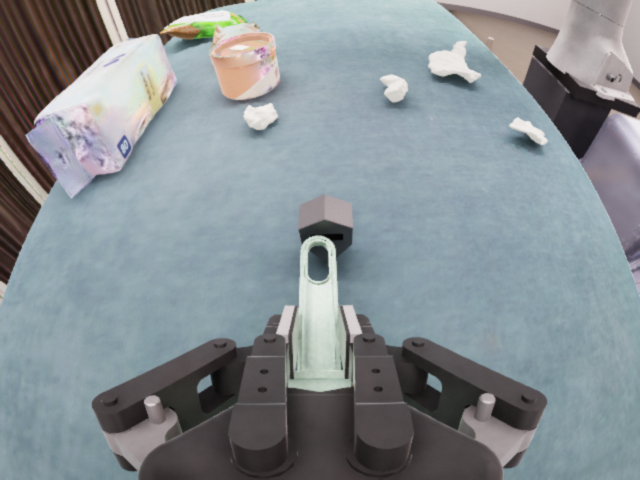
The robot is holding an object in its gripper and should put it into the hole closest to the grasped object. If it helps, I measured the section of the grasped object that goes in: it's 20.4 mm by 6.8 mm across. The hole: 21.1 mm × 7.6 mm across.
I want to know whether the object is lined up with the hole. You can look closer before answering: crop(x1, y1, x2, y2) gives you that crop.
crop(230, 200, 390, 360)
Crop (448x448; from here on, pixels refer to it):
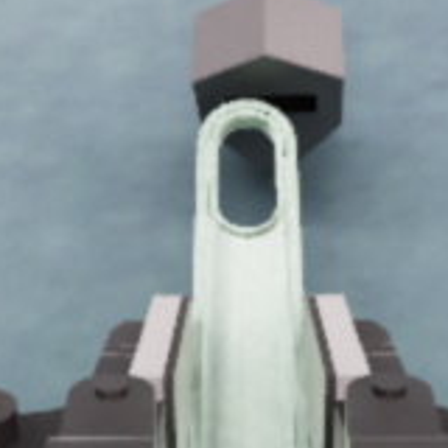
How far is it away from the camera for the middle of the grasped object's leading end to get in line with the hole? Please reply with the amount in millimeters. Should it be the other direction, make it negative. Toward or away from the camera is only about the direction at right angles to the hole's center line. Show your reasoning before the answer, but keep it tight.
Leading end at [246, 105], hole at [269, 104]
Gap along the axis ≈ 3.9 mm
Pushed straight in, it lands at [247, 90]
Its miss has a component of 14.2 px nearer to the camera
Scale that way ≈ 2.49 px/mm
Offset = 14.2 / 2.49 = 5.7 mm
Answer: +5.7
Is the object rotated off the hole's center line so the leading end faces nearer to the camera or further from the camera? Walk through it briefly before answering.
Leading end at [246, 105]
50 mm back along its center line: [248, 333]
If it were straight, that would be at [243, 329]
The difference has a component of 4.9 px further from the camera
At about 1.58 px/mm, that's 4.9 / 1.58 = 3.1 mm
Its rear end leans asin(3.1 / 50) = 4° that way, so its leading end points nearer to the camera
Answer: nearer
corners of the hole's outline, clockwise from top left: [220, 96], [316, 94], [316, 112], [224, 114]
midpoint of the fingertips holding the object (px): [248, 359]
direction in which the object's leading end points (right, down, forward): [-0.01, -0.88, 0.48]
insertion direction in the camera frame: [0.01, -0.84, 0.54]
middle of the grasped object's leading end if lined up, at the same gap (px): [269, 119]
